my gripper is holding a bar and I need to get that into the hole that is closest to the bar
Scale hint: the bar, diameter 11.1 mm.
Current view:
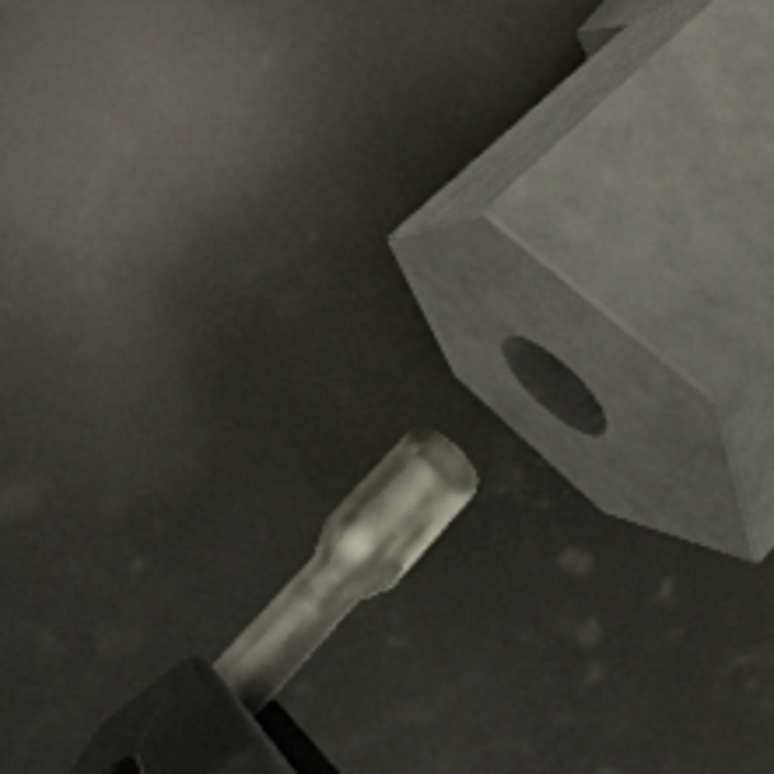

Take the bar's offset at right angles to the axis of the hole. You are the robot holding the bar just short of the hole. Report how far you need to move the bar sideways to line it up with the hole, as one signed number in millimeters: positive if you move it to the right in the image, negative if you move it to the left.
+3.3 mm
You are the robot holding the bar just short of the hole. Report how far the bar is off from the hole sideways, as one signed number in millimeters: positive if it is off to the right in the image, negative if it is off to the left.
-3.3 mm
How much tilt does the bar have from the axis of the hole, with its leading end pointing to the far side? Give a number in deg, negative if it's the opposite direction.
3
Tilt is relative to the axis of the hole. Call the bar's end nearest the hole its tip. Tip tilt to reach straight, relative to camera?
3° toward the camera.
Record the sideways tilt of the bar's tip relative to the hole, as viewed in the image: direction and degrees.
Left, 2°
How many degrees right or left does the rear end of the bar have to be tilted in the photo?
2° left.
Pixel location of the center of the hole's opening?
(552, 385)
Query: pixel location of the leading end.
(449, 453)
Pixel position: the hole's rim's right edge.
(603, 435)
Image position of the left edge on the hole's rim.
(502, 338)
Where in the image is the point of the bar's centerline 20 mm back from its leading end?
(341, 571)
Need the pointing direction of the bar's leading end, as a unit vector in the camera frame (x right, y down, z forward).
[0.69, -0.63, 0.35]
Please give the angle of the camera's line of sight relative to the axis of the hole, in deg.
70
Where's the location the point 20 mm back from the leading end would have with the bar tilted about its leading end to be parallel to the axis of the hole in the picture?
(336, 567)
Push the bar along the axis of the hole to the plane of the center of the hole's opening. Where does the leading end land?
(526, 375)
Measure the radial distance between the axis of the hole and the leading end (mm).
5.2
